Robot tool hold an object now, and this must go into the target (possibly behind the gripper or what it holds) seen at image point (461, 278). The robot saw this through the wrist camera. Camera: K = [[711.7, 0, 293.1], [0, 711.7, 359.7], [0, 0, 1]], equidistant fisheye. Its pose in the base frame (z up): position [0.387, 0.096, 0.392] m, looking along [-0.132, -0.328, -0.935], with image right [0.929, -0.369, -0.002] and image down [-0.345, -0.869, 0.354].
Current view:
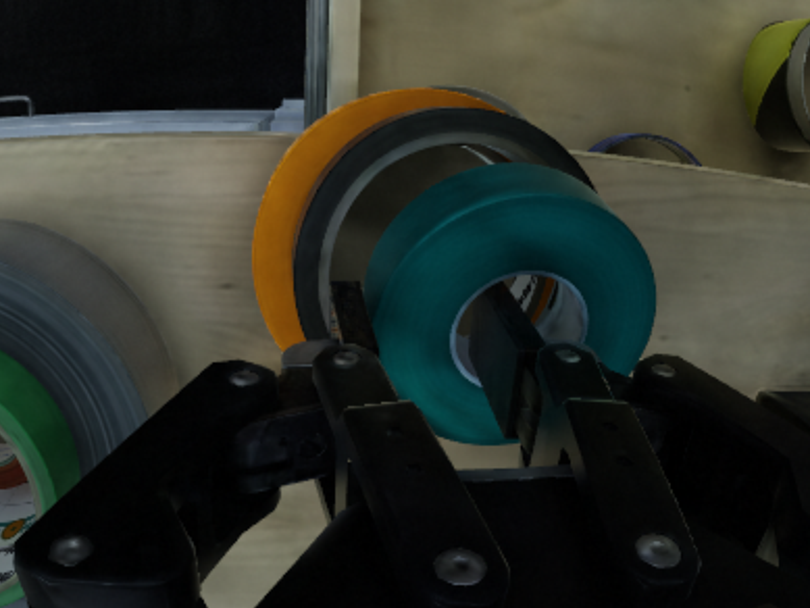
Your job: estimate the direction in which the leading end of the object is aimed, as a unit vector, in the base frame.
[0.08, 0.25, -0.96]

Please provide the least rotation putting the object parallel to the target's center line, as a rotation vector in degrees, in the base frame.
[-15, 5, 0]

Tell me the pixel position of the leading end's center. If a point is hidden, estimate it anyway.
(499, 292)

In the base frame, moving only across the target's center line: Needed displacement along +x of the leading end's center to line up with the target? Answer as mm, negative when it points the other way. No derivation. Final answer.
-6.7

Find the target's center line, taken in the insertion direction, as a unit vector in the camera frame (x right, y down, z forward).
[0.00, -0.35, 0.94]

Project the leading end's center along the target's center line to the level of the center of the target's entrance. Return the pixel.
(485, 278)

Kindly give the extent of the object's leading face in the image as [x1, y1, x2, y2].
[362, 161, 626, 400]

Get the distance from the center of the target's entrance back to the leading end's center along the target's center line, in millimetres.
14.8 mm

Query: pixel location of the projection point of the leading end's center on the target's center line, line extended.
(473, 292)

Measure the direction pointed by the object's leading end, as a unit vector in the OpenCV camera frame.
[-0.02, -0.59, 0.81]

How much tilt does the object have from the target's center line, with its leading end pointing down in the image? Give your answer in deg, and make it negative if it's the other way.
-15

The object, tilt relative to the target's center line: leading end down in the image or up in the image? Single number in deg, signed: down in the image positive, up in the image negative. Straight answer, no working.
-15

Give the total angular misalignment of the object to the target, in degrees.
15°
